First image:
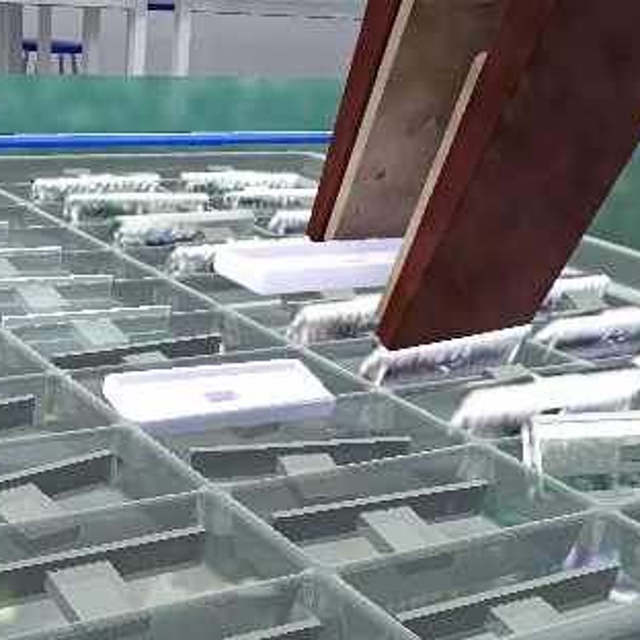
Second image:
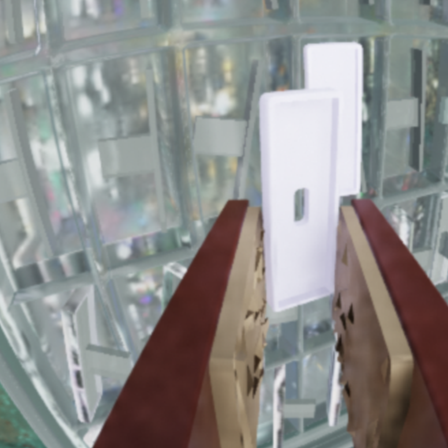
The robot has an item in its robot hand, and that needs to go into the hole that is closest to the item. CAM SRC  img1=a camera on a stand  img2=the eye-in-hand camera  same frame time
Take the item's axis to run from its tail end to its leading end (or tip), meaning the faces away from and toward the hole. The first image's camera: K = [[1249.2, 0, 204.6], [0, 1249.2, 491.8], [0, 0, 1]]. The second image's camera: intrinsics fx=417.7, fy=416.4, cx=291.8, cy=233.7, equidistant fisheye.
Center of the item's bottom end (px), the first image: (351, 275)
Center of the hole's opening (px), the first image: (307, 433)
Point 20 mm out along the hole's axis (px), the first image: (323, 292)
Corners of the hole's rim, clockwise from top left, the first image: (139, 425), (378, 392), (471, 442), (218, 484)
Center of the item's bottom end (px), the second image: (296, 203)
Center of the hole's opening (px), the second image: (246, 142)
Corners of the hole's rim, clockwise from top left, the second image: (184, 43), (292, 35), (295, 221), (206, 244)
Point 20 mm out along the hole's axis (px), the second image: (291, 175)
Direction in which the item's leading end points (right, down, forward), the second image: [-0.45, -0.44, 0.78]
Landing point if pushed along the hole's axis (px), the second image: (246, 161)
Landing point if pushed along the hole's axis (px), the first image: (331, 430)
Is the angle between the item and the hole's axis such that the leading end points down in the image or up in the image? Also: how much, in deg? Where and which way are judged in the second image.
Up, 0.1 deg
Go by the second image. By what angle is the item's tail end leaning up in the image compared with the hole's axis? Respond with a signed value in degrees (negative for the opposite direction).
-0.1
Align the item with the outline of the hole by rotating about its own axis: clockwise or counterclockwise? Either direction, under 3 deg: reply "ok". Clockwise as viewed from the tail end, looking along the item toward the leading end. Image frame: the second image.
ok
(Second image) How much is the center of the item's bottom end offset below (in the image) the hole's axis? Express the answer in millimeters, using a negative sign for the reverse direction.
4.1
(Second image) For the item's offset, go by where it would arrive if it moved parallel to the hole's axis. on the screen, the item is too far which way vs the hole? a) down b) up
a
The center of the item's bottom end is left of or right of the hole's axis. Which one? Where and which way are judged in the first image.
Right
